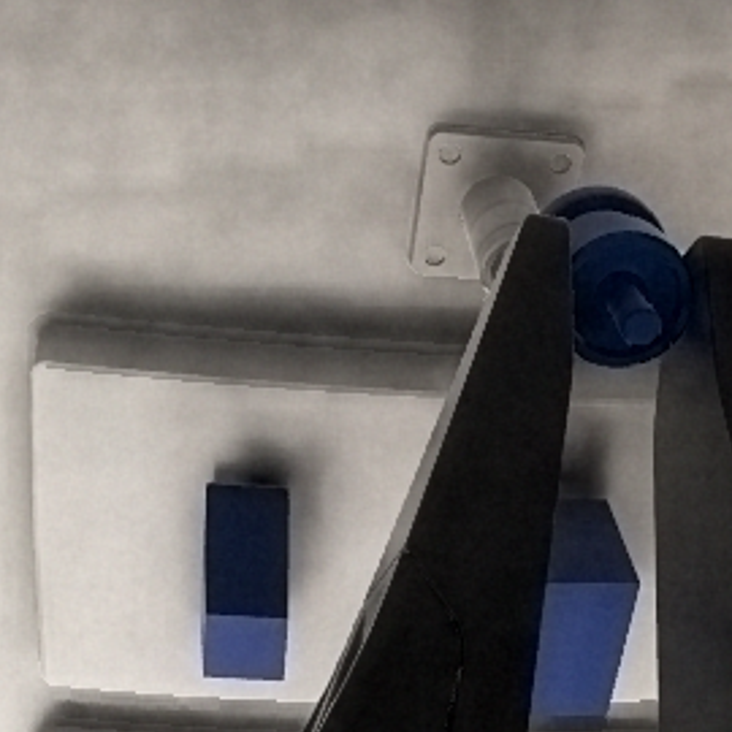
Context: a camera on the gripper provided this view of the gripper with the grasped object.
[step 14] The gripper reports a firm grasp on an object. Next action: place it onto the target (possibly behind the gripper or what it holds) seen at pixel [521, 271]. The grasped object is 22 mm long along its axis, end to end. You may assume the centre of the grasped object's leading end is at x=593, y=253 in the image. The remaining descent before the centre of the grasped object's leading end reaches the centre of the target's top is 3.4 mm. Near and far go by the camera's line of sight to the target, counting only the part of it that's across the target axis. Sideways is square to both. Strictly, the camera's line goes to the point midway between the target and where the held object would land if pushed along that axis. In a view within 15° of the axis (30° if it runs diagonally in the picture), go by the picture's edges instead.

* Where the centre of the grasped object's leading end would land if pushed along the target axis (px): x=586, y=238
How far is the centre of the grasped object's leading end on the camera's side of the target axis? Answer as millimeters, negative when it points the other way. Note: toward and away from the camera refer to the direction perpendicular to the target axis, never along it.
1
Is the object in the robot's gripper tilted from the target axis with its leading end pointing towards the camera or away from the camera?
Away
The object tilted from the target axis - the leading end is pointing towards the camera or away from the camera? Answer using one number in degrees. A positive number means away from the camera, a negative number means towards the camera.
9
